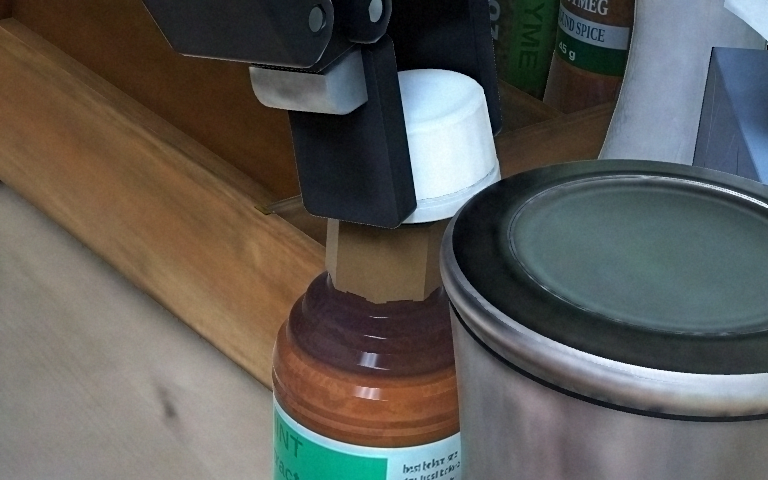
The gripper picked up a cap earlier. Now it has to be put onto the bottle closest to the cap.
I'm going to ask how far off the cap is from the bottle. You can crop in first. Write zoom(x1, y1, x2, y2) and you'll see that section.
zoom(310, 30, 610, 330)
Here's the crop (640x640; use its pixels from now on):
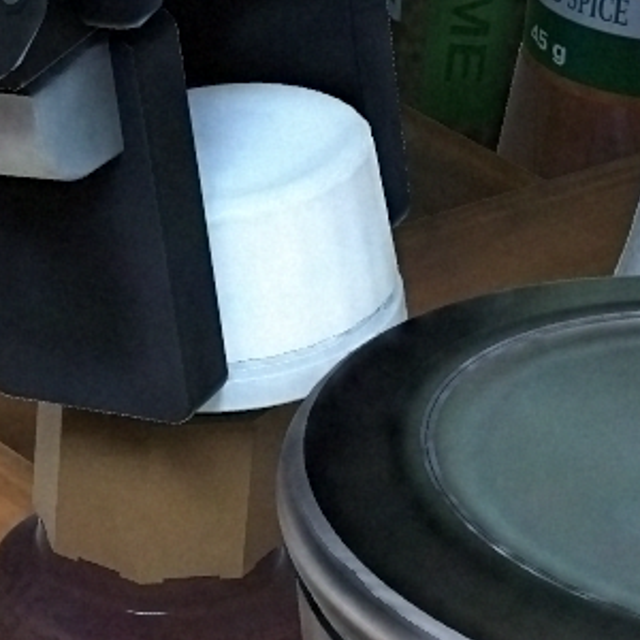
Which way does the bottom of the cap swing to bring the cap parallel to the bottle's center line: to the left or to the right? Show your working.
Bottom at (243, 334)
10 mm back along its center line: (229, 236)
If it were straight, that would be at (251, 235)
The difference has a component of 21.6 px to the left
At about 11.13 px/mm, that's 21.6 / 11.13 = 1.9 mm
Its rear end leans asin(1.9 / 10) = 11° that way, so its bottom points to the right
Answer: left
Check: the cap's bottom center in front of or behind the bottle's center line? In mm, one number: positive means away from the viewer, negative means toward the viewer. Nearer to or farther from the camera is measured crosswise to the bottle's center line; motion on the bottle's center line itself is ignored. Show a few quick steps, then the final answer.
Bottom at (243, 334), bottle at (173, 365)
Gap along the axis ≈ 5.1 mm
Pushed straight on, it lands at (239, 384)
Its miss has a component of 13.9 px toward the viewer
Scale that way ≈ 4.98 px/mm
Offset = 13.9 / 4.98 = 2.8 mm
Answer: -2.8
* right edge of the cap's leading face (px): (408, 318)
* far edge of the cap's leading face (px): (247, 260)
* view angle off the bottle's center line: 63°
